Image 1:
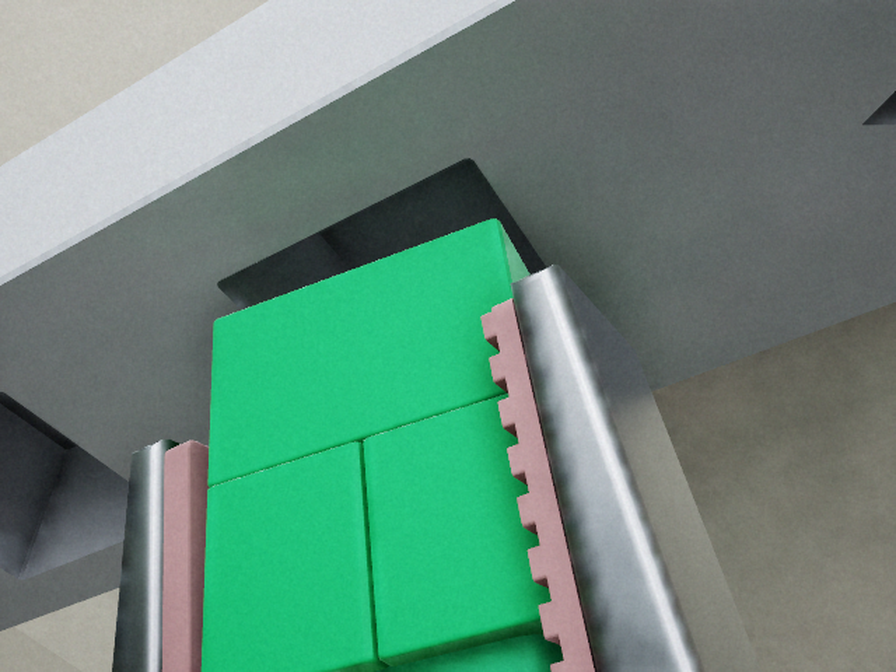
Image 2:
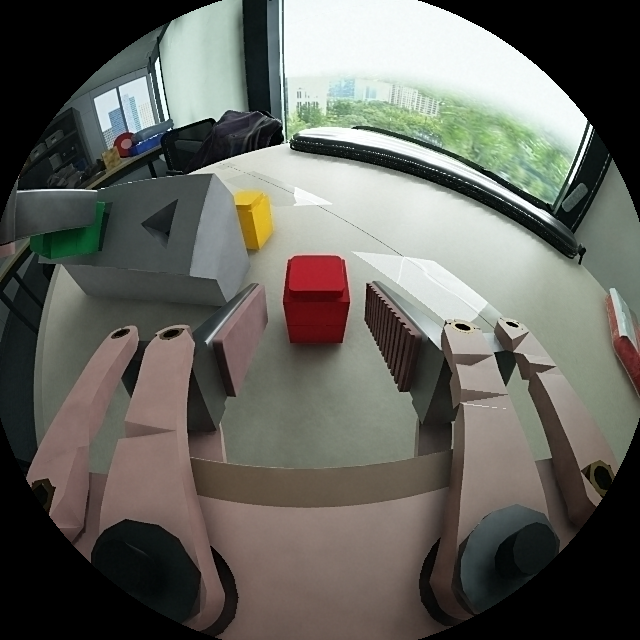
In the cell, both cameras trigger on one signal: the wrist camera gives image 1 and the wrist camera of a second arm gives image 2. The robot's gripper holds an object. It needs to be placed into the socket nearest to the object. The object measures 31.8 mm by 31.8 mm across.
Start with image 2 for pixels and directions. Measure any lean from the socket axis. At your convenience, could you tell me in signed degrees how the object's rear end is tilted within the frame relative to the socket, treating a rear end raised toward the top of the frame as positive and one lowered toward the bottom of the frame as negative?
-11.0°
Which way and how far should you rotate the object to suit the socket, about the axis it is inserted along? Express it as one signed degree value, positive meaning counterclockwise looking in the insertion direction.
+7.4°
